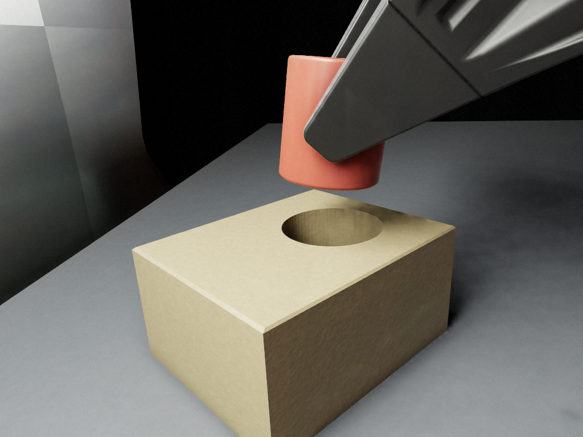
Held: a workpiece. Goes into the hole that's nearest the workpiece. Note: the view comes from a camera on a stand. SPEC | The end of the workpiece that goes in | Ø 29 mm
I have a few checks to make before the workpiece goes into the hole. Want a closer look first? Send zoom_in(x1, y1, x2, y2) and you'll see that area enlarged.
zoom_in(160, 20, 450, 310)
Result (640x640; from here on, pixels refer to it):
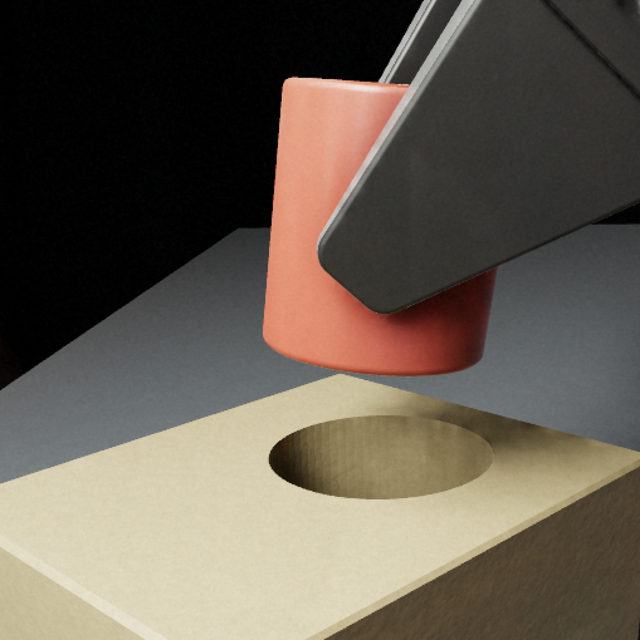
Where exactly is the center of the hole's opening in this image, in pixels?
[380, 453]
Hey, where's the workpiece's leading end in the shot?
[372, 348]
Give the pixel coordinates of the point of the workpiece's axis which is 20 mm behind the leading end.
[388, 190]
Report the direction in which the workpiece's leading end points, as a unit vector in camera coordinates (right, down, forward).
[-0.07, 0.94, 0.32]
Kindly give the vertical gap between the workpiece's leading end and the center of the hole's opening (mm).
16 mm
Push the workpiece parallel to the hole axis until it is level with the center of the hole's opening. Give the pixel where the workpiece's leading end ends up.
[374, 461]
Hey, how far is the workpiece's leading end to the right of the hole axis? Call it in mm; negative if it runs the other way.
-1
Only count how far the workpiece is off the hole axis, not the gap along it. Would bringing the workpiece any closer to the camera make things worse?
Yes
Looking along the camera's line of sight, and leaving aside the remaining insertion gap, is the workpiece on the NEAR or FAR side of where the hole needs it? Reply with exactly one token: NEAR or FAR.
NEAR
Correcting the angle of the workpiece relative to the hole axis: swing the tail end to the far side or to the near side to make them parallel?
Near side
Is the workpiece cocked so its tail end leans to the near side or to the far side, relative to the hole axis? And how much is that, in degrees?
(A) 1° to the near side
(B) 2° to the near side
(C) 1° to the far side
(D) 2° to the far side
D
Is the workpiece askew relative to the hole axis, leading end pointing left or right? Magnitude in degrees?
Left, 7°
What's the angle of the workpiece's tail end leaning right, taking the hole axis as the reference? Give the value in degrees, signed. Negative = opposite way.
7
